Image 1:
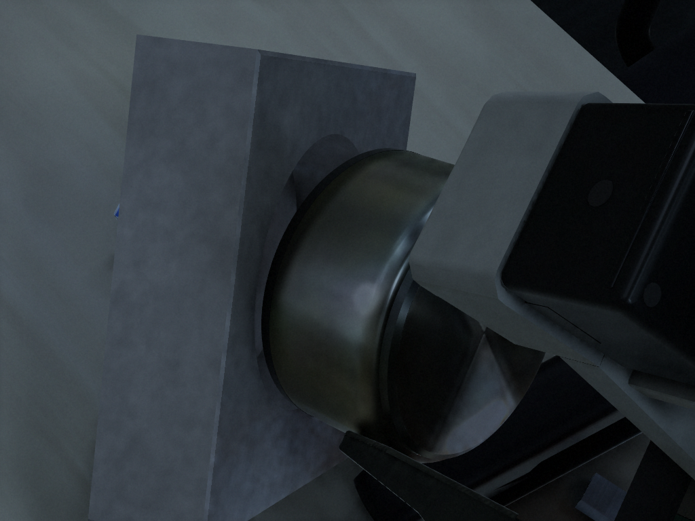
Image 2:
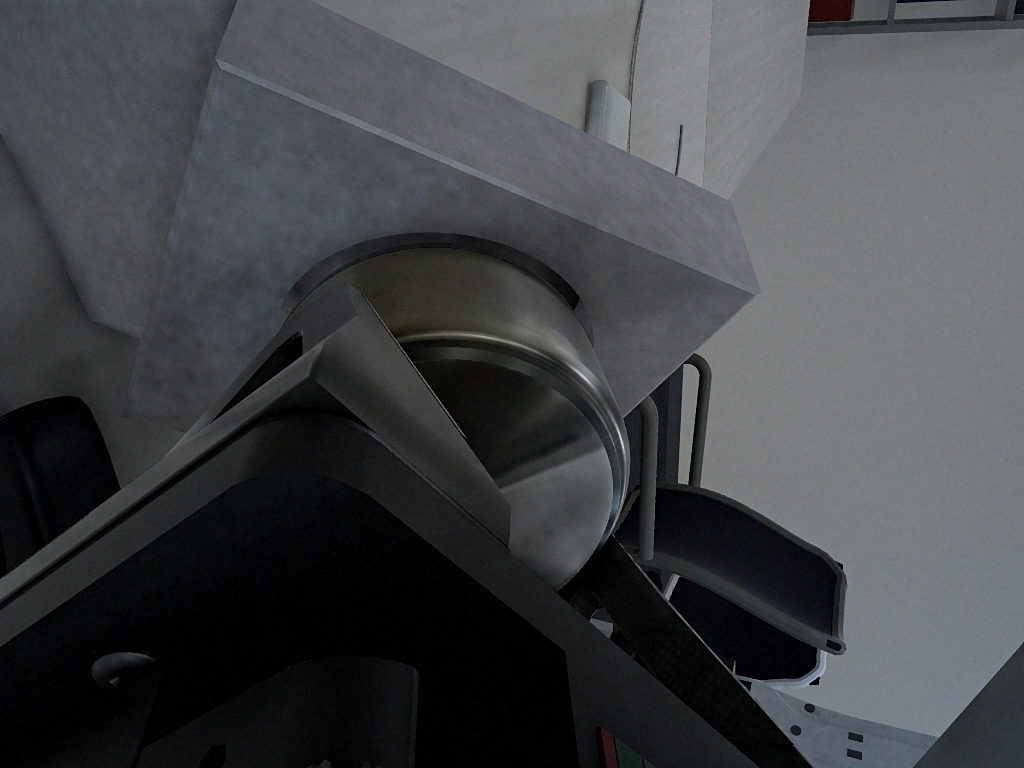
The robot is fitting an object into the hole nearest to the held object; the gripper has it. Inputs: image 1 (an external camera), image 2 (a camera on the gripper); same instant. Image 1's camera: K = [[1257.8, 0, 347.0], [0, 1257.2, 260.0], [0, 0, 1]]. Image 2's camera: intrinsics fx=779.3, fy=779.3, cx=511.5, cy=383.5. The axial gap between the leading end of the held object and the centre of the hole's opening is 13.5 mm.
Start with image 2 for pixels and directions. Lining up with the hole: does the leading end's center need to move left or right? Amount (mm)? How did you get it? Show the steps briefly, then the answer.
Leading end at [435, 397], hole at [437, 353]
Gap along the axis ≈ 13.5 mm
Pushed straight in, it lands at [436, 350]
Its miss has a component of 0.5 px left
Scale that way ≈ 4.41 px/mm
Offset = 0.5 / 4.41 = 0.1 mm
Answer: 0.1 mm right
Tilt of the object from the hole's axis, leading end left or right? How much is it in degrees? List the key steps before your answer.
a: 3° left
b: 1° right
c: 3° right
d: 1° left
Leading end at [435, 397]
10 mm back along its center line: [436, 422]
If it were straight, that would be at [434, 435]
The difference has a component of 2.5 px right
At about 4.85 px/mm, that's 2.5 / 4.85 = 0.5 mm
Its rear end leans asin(0.5 / 10) = 3° that way, so its leading end points left
Answer: a
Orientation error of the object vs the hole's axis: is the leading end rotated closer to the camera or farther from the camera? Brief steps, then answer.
If it were straight, the object would be seen about 52° from end-on
It's seen about 32° from end-on
Its rear end leans 52 - 32 = 20° closer to the camera, so its leading end points farther from the camera
Answer: Farther
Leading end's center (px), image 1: [364, 284]
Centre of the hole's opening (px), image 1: [317, 272]
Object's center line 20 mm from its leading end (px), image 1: [424, 308]
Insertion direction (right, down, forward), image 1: [-0.92, -0.17, 0.35]
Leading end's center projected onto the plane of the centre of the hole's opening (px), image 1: [316, 275]
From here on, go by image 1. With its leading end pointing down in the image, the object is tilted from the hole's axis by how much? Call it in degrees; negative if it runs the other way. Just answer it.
-9
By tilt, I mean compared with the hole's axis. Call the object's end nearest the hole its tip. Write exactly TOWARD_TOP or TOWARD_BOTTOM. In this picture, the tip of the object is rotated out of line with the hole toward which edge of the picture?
TOWARD_TOP
